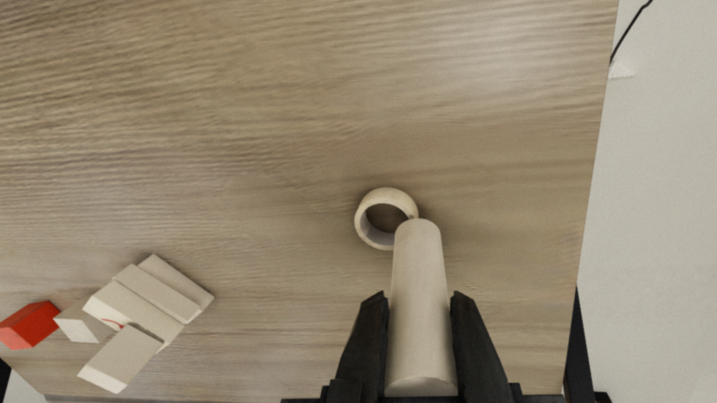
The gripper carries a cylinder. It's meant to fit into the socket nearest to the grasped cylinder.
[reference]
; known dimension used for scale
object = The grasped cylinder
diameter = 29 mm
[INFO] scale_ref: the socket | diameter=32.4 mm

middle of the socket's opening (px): [385, 225]
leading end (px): [417, 236]
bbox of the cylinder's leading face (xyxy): [395, 218, 440, 252]
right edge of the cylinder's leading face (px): [439, 239]
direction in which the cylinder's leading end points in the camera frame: [0.01, -0.51, 0.86]
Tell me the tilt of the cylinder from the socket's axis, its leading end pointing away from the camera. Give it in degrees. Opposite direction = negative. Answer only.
-3.5
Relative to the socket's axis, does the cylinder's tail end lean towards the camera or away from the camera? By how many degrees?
3.5 deg away
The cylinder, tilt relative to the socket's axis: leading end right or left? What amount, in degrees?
6.5 deg left
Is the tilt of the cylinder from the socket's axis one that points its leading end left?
yes
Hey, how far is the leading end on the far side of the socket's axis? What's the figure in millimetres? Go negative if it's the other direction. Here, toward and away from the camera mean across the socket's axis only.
0.6
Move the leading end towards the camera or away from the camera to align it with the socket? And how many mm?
0.6 mm towards
